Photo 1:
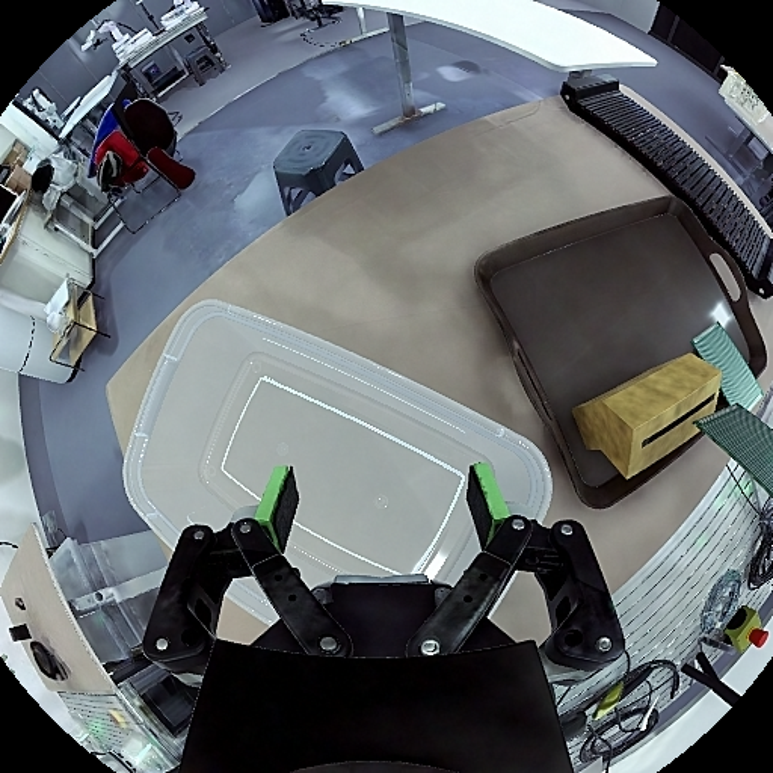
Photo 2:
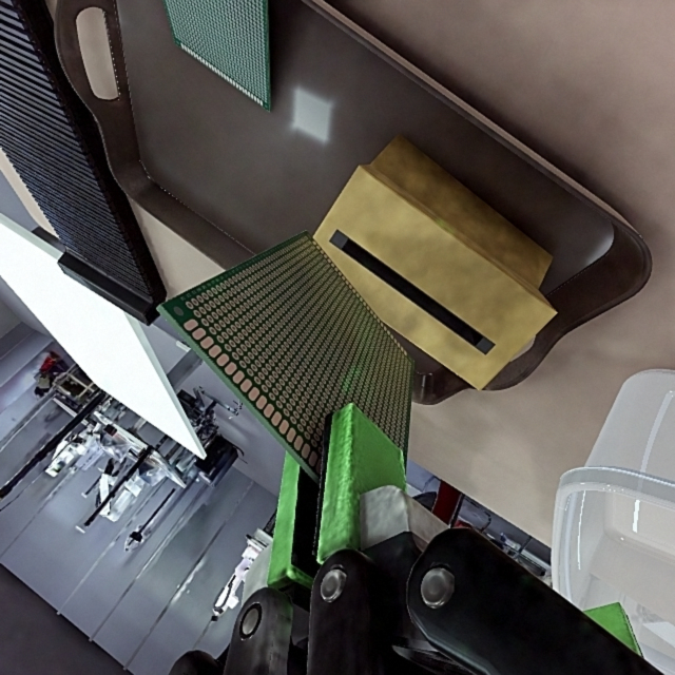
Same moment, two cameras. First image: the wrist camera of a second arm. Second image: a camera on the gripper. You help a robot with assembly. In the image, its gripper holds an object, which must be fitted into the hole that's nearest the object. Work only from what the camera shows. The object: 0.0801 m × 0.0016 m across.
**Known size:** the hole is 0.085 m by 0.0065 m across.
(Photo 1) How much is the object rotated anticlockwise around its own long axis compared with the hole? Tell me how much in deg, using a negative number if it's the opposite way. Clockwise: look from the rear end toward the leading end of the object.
-15
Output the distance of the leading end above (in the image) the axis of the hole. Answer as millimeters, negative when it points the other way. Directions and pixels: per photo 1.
22.2
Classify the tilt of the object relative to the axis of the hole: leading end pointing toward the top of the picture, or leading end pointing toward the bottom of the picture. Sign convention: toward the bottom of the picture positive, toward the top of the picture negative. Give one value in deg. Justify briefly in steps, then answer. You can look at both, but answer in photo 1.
Leading end at [717, 412]
30 mm back along its center line: [742, 432]
If it were straight, that would be at [742, 432]
The difference has a component of 0.1 px toward the bottom of the picture
At about 1.32 px/mm, that's 0.1 / 1.32 = 0.1 mm
Its rear end leans asin(0.1 / 30) = 0° that way
Answer: 0
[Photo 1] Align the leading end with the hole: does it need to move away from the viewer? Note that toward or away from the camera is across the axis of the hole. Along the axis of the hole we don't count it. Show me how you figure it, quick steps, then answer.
Photo 1: leading end at [717, 412], hole at [682, 418]
Photo 2: leading end at [360, 298], hole at [412, 293]
Let g be the gap along the axis, d the offset away from photo 1's camera, and s the offset downward in photo 1
s ≈ -22.2 mm
In photo 1 it looks 23.5 mm out along the axis: 0.89 g + 0.45 d + 0.02 s = 23.5
In photo 2 it looks 4.9 mm out along the axis: 0.27 g - 0.92 d - 0.27 s = 4.9
Solving: g = 22.9 mm, d = 7.9 mm
Answer: no
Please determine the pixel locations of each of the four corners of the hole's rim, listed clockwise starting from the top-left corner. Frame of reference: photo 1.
[649, 437], [711, 396], [709, 402], [648, 443]
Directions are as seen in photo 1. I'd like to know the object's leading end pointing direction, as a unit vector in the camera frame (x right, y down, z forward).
[-0.08, -0.45, 0.89]
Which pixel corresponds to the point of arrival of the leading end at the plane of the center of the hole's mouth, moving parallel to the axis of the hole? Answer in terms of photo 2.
[367, 285]
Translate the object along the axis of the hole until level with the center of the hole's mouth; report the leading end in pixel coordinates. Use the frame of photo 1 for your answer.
[698, 398]
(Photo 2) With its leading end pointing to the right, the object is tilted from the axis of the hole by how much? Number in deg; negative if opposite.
0
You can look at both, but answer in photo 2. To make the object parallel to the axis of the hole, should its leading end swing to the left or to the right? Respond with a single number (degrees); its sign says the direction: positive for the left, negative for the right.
0
